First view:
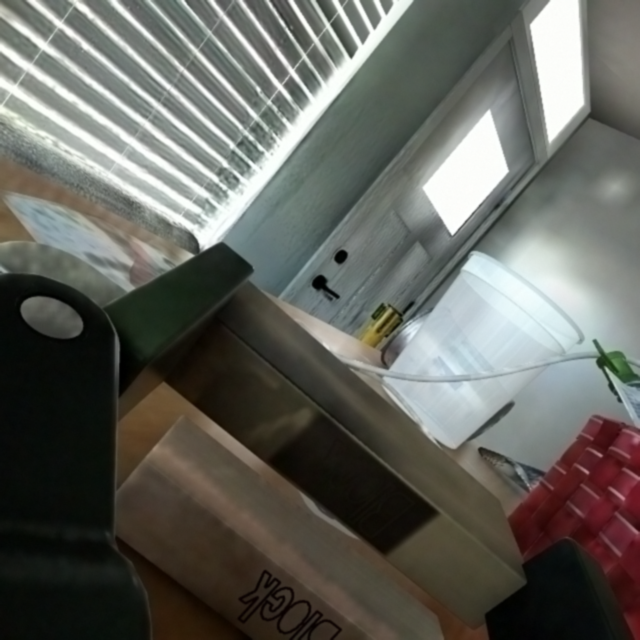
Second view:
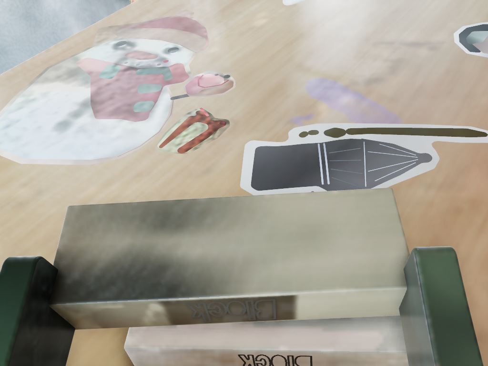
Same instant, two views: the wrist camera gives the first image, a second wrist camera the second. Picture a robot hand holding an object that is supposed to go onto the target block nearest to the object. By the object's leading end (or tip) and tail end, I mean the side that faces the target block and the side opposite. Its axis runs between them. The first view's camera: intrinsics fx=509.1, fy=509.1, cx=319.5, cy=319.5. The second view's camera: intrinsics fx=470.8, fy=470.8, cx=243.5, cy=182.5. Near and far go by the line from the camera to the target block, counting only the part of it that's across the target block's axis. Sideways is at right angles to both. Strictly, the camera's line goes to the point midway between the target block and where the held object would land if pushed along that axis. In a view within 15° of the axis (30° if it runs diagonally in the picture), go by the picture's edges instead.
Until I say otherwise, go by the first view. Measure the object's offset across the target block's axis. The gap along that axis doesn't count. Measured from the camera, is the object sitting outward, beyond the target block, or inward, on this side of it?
Inward
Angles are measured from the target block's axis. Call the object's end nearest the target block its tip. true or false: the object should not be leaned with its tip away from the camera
true
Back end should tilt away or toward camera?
away
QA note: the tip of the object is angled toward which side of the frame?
Left
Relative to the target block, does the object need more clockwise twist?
Yes.
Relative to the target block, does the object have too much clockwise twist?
No.
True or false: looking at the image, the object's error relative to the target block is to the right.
False
